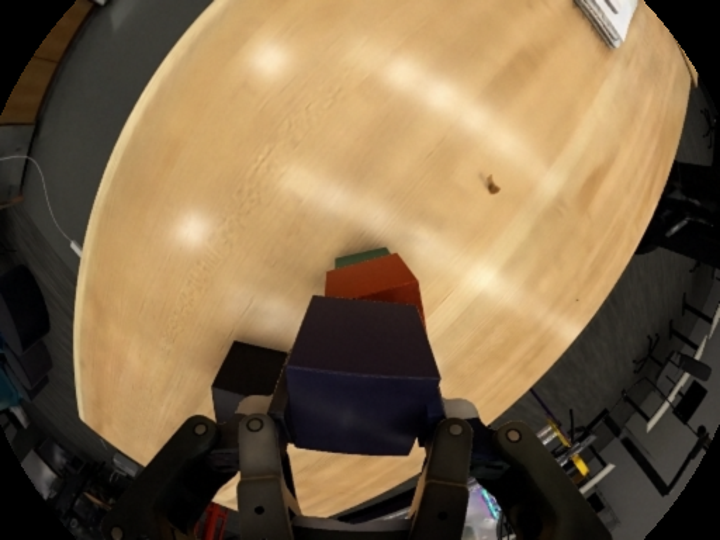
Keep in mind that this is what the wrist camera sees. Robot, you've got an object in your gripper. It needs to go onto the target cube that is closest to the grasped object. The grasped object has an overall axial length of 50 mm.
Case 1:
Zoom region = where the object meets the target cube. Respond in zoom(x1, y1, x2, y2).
zoom(190, 220, 480, 510)
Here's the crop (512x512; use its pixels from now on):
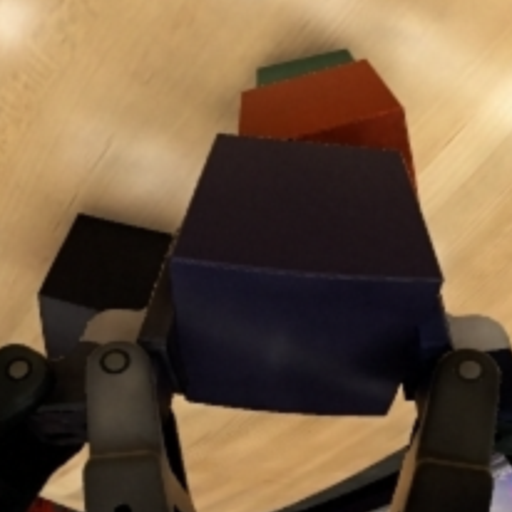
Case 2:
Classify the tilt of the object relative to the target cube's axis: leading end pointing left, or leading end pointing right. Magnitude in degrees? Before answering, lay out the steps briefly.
Leading end at (300, 216)
50 mm back along its center line: (294, 357)
If it were straight, that would be at (321, 353)
The difference has a component of 27.1 px left
At about 4.91 px/mm, that's 27.1 / 4.91 = 5.5 mm
Its rear end leans asin(5.5 / 50) = 6° that way, so its leading end points right
=> Right, 6°
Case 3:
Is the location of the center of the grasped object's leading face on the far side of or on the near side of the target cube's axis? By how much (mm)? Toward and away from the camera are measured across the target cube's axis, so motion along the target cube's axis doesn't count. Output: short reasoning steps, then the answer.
Leading end at (300, 216), target cube at (338, 200)
Gap along the axis ≈ 8.6 mm
Pushed straight on, it lands at (297, 200)
Its miss has a component of 8.3 px to the near side
Scale that way ≈ 2.7 px/mm
Offset = 8.3 / 2.7 = 3.1 mm
=> Near side, 3.1 mm
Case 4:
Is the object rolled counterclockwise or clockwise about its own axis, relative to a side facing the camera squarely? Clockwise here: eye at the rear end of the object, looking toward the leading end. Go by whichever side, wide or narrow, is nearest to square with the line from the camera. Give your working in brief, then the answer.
Across its leading end, its midline runs from (215, 207) to (384, 223)
Square to the camera, that would run from (215, 212) to (385, 218)
So it's rolled about 4° clockwise
=> Clockwise
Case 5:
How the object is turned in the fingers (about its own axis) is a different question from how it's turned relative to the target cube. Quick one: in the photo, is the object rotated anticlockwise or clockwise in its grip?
It's rotated clockwise in its grip.
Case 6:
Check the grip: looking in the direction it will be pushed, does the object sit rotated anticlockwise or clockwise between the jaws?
It sits rotated clockwise between the jaws.
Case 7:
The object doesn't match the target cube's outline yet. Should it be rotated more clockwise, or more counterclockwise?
It should be rotated more counterclockwise.
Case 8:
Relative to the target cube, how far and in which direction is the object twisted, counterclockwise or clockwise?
It's twisted 20° clockwise.
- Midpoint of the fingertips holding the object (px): (299, 250)
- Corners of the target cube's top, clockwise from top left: (234, 151), (405, 105), (425, 238), (280, 277)
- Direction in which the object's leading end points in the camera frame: [0.02, -0.36, 0.93]
